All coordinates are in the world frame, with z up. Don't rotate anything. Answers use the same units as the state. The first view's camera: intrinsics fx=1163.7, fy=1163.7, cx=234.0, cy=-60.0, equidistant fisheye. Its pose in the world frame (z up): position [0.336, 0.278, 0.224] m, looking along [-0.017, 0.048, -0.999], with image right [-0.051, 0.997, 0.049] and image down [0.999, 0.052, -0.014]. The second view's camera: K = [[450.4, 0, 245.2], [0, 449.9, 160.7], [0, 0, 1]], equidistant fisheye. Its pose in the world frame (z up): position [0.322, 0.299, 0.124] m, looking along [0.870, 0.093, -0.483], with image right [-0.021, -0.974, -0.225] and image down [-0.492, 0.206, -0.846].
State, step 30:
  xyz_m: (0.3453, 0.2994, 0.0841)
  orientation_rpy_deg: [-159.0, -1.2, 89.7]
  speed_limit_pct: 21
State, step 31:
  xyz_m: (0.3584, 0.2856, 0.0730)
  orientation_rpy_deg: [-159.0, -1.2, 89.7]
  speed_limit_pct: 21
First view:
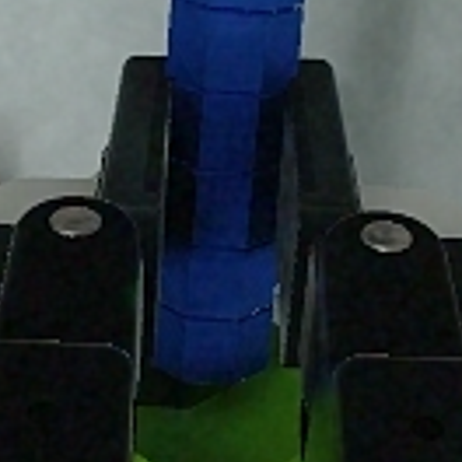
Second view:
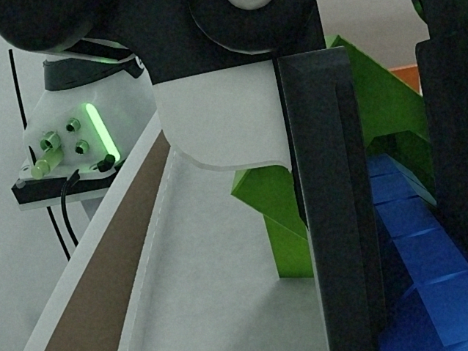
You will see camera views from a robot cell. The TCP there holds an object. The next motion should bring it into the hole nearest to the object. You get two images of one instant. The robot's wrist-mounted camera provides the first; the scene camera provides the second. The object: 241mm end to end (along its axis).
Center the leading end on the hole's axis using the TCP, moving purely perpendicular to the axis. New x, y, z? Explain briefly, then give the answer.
Now at (0.3584, 0.2856, 0.0730)
Move by (0.0003, -0.0060, 0.0012)
x: 0.3584 + 0.0003 = 0.3587
y: 0.2856 - 0.0060 = 0.2796
z: 0.0730 + 0.0012 = 0.0742
So: (0.3587, 0.2796, 0.0742)

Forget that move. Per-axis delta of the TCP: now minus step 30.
(0.0131, -0.0138, -0.0111)
